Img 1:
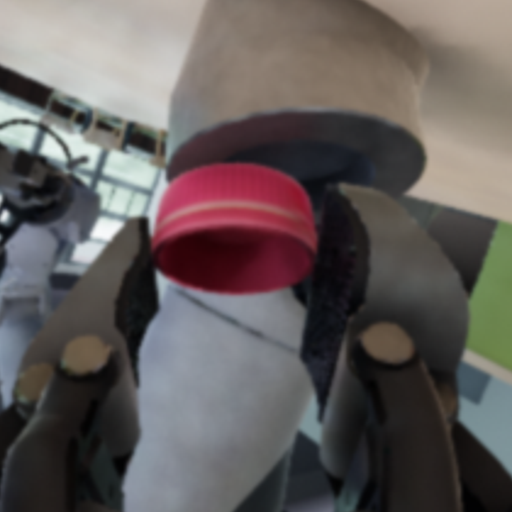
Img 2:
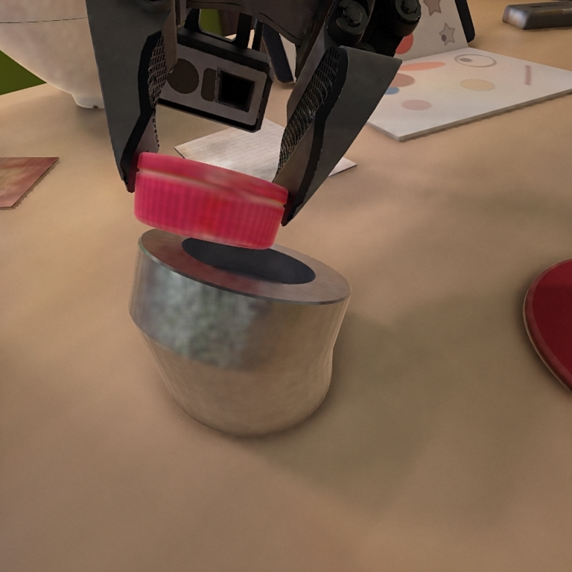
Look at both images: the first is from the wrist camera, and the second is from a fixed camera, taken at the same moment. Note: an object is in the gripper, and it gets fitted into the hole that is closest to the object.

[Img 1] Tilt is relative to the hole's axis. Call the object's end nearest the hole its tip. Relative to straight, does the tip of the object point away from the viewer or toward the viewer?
away

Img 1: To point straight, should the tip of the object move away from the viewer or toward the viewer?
toward

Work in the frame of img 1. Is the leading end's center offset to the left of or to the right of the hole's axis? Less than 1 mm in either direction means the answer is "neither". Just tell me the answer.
left

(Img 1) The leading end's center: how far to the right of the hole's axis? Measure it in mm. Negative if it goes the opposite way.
-15

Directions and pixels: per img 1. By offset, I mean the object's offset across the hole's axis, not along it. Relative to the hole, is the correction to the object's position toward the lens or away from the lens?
Toward the lens
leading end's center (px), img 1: (234, 204)
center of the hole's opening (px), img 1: (291, 182)
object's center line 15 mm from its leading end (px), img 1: (233, 254)
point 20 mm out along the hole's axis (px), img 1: (294, 254)
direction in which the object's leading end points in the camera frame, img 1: [0.04, -0.88, 0.48]
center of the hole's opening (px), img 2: (250, 257)
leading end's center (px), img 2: (205, 234)
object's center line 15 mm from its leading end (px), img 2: (215, 182)
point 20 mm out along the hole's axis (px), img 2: (266, 194)
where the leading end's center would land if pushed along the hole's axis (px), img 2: (202, 250)
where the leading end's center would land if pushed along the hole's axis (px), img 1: (234, 188)

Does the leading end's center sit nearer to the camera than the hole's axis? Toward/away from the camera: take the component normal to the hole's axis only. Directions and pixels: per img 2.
yes

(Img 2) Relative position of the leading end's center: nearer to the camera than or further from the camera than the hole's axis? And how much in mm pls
nearer, 5 mm
